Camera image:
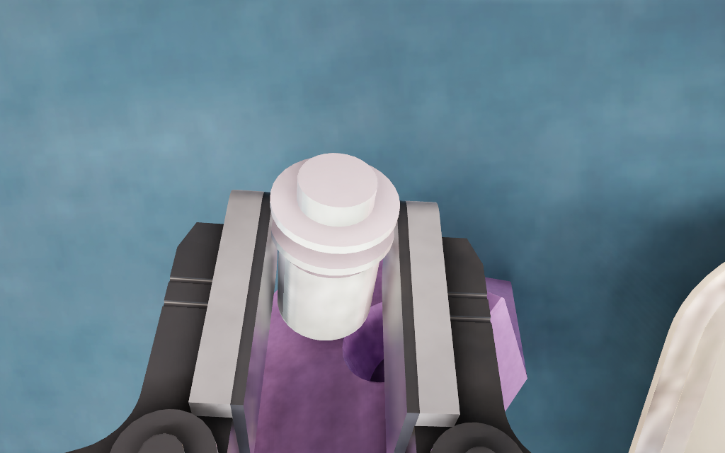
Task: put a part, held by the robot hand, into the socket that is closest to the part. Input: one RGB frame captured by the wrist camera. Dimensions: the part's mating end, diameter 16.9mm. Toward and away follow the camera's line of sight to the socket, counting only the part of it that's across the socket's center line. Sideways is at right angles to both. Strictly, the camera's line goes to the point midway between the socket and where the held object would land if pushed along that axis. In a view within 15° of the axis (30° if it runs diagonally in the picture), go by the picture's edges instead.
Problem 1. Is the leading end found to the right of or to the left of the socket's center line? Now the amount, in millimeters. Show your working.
Leading end at [323, 306], socket at [388, 338]
Gap along the axis ≈ 10.0 mm
Pushed straight in, it lands at [342, 336]
Its miss has a component of 39.5 px left
Scale that way ≈ 5.25 px/mm
Offset = 39.5 / 5.25 = 7.5 mm
Final answer: Left, 7.5 mm

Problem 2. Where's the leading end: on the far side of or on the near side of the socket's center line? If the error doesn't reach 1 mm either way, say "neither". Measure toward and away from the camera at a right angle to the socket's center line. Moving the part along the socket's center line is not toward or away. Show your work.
Leading end at [323, 306], socket at [388, 338]
Gap along the axis ≈ 10.0 mm
Pushed straight in, it lands at [342, 336]
Its miss has a component of 24.9 px to the far side
Scale that way ≈ 4.05 px/mm
Offset = 24.9 / 4.05 = 6.1 mm
Final answer: Far side

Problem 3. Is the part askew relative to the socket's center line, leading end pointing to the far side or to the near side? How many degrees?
Far side, 13°

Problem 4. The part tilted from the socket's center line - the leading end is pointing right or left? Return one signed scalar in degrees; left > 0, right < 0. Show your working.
Leading end at [323, 306]
30 mm back along its center line: [337, 186]
If it were straight, that would be at [253, 188]
The difference has a component of 73.6 px right
At about 6.58 px/mm, that's 73.6 / 6.58 = 11.2 mm
Its rear end leans asin(11.2 / 30) = 22° that way, so its leading end points left
Final answer: 22

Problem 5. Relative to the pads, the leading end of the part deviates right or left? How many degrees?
Left, 2°
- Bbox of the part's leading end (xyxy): [277, 271, 368, 344]
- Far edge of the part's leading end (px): [309, 272]
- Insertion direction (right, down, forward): [0.32, 0.68, 0.66]
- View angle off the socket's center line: 39°
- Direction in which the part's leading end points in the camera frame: [-0.11, 0.69, 0.72]
